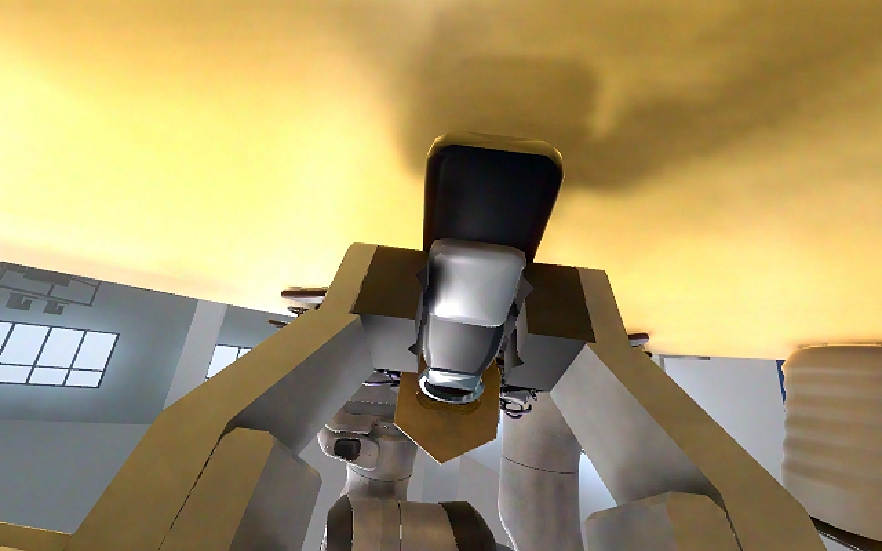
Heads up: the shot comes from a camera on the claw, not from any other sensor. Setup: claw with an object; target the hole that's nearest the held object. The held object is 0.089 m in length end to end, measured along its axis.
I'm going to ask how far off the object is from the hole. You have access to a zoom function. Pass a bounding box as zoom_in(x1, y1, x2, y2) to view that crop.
zoom_in(210, 91, 670, 551)
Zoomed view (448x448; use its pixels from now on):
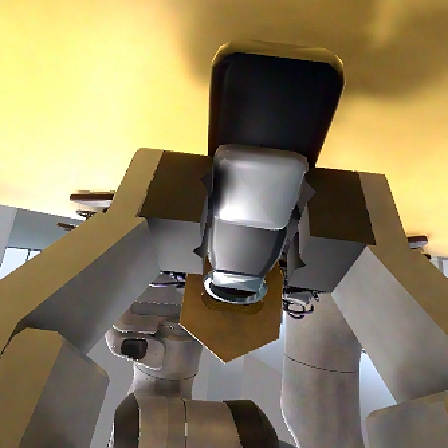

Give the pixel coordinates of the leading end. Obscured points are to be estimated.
[232, 300]

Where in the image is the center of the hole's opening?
[232, 300]

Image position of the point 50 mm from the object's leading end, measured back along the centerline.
[248, 216]

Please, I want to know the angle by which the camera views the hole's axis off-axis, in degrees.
5°

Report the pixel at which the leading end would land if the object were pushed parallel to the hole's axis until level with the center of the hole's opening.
[232, 300]

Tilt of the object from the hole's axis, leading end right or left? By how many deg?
Left, 5°

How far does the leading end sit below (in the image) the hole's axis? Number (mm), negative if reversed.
0

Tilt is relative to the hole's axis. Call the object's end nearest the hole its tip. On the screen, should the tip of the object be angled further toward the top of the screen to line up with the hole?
Yes

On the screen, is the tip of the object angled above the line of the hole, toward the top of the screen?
No

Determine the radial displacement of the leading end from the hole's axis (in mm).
0 mm
